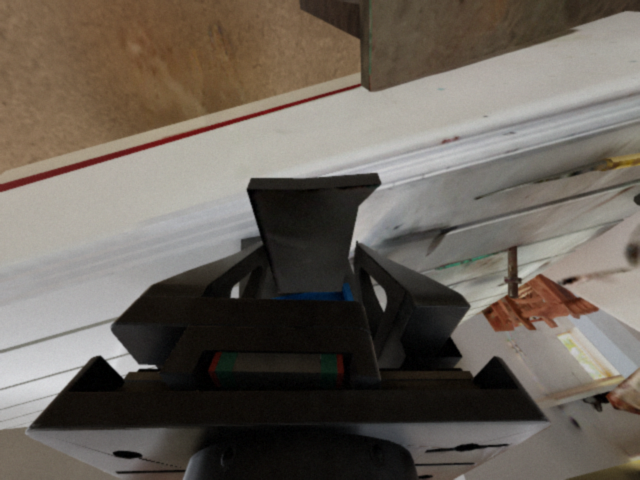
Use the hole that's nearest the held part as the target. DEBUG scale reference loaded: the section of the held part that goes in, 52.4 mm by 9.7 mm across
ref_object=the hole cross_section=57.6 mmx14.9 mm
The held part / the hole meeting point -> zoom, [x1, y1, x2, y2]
[180, 150, 390, 360]
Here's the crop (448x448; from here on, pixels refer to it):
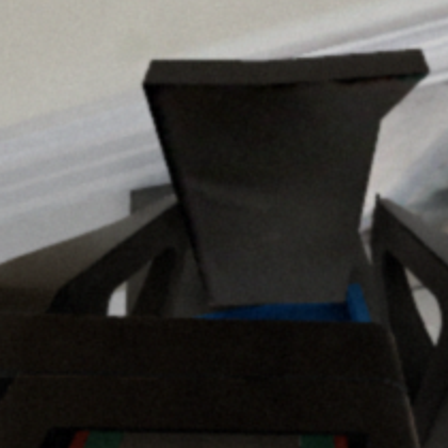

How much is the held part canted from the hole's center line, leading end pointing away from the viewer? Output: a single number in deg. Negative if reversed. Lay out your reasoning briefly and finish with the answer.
Leading end at [276, 292]
50 mm back along its center line: [265, 209]
If it were straight, that would be at [265, 220]
The difference has a component of 10.4 px away from the viewer
At about 2.72 px/mm, that's 10.4 / 2.72 = 3.8 mm
Its back end leans asin(3.8 / 50) = 4° that way, so its leading end points toward the viewer
Answer: -4

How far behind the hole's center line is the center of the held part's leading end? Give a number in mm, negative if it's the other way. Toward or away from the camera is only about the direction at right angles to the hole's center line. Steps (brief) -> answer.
Leading end at [276, 292], hole at [278, 321]
Gap along the axis ≈ 0.7 mm
Pushed straight in, it lands at [277, 293]
Its miss has a component of 28.2 px away from the viewer
Scale that way ≈ 2.48 px/mm
Offset = 28.2 / 2.48 = 11.4 mm
Answer: 11.4

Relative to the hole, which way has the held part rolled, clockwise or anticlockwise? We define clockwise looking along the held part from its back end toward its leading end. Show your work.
Across its leading end, its midline runs from [210, 294] to [343, 290]
Matched to the hole, that would run from [210, 305] to [341, 279]
So it's rolled about 11° clockwise
Answer: clockwise

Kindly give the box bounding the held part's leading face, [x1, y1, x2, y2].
[208, 279, 344, 305]
